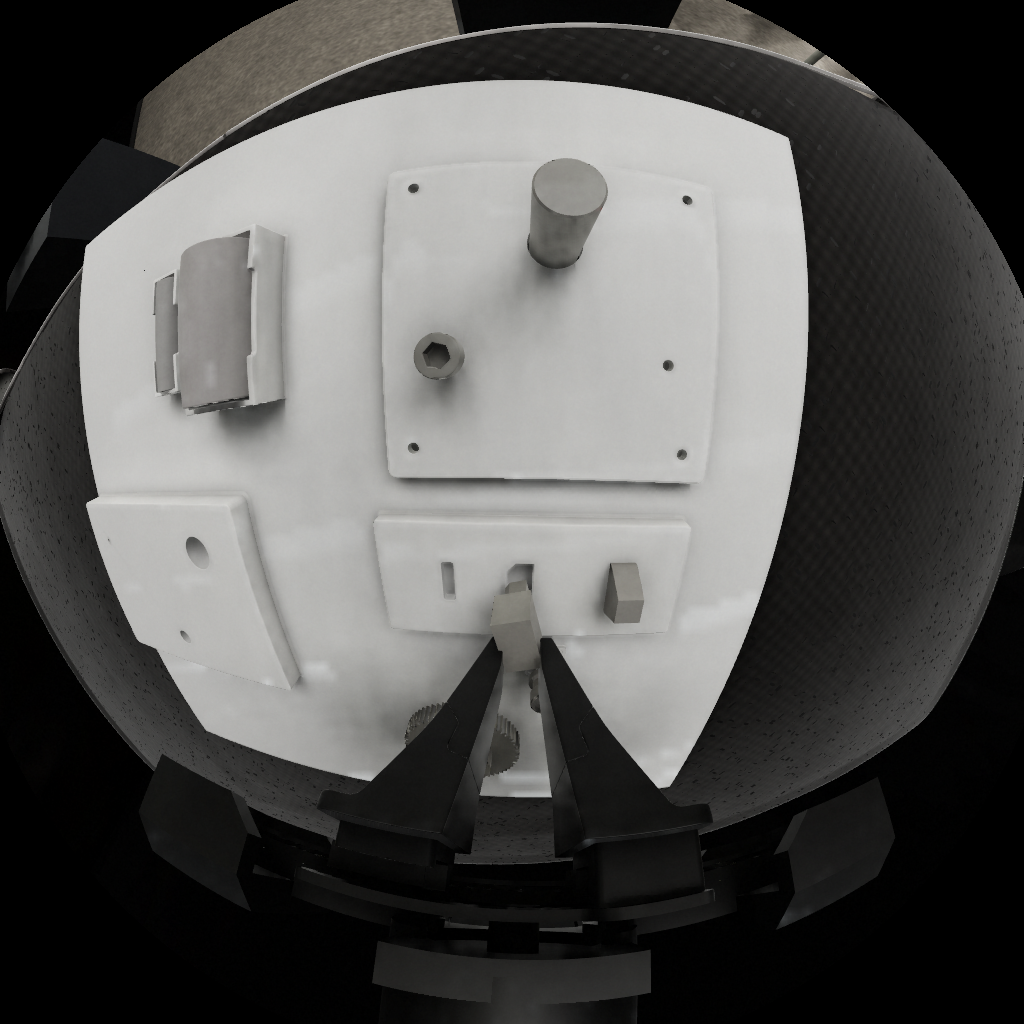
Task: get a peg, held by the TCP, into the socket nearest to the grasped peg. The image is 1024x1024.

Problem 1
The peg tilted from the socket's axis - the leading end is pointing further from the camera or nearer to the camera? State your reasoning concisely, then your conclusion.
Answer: Leading end at (520, 600)
20 mm back along its center line: (518, 635)
If it were straight, that would be at (519, 634)
The difference has a component of 1.4 px further from the camera
At about 2.35 px/mm, that's 1.4 / 2.35 = 0.6 mm
Its back end leans asin(0.6 / 20) = 2° that way, so its leading end points nearer to the camera
Answer: Nearer
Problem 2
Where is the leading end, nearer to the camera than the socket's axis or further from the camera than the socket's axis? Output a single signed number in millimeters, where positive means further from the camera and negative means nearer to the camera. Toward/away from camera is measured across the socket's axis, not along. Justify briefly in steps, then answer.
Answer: Leading end at (520, 600), socket at (519, 586)
Gap along the axis ≈ 3.9 mm
Pushed straight in, it lands at (520, 594)
Its miss has a component of 8.3 px further from the camera
Scale that way ≈ 2.24 px/mm
Offset = 8.3 / 2.24 = 3.7 mm
Answer: 3.7
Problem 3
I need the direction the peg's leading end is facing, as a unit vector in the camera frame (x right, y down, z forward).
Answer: [0.05, -0.39, 0.92]
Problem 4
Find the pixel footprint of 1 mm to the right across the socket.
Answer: 2.7
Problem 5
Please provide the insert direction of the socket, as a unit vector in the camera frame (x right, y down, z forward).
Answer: [0.03, -0.36, 0.93]
